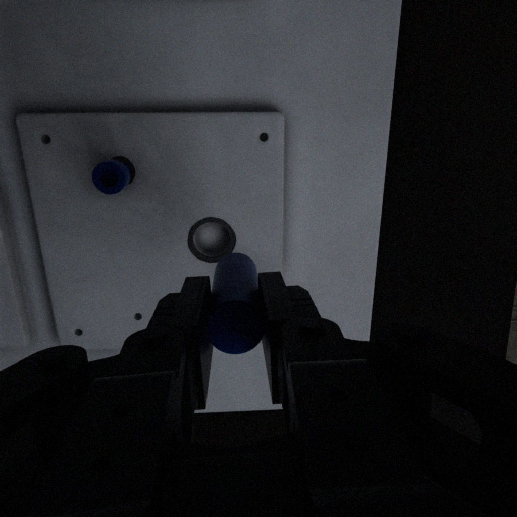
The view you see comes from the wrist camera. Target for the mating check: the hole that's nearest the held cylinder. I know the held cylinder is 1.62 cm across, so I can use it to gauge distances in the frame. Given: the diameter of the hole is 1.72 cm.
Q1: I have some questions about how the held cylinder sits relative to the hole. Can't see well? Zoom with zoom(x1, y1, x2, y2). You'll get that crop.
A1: zoom(150, 190, 350, 390)
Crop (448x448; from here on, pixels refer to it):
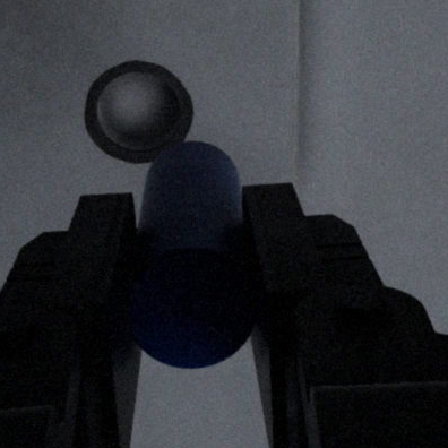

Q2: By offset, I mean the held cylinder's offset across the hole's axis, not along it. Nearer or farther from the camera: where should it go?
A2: nearer

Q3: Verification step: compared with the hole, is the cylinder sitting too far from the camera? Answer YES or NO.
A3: YES

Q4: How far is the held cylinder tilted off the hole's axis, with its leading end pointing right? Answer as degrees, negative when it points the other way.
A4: 0.9

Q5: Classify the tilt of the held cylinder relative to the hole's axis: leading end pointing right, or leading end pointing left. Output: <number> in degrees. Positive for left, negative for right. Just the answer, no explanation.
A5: -0.9

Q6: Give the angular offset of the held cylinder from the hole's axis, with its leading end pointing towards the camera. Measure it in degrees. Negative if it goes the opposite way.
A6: -3.5

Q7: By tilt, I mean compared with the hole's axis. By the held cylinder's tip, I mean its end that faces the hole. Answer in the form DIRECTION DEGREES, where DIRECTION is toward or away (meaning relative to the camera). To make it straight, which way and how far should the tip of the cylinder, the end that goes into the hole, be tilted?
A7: toward 3.5

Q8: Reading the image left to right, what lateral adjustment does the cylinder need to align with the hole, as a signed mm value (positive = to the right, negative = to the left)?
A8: -10.9 mm

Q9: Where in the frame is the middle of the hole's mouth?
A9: (139, 112)

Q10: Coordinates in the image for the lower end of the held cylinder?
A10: (192, 185)

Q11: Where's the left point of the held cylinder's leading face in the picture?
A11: (145, 182)

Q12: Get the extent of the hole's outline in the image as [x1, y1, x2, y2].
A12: [96, 72, 181, 152]

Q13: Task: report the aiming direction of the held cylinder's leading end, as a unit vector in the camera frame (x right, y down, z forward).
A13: [-0.05, -0.28, 0.96]

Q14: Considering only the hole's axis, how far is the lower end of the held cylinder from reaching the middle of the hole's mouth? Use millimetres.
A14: 33.5 mm

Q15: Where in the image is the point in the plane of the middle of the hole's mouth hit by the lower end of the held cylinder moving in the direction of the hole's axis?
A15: (191, 125)
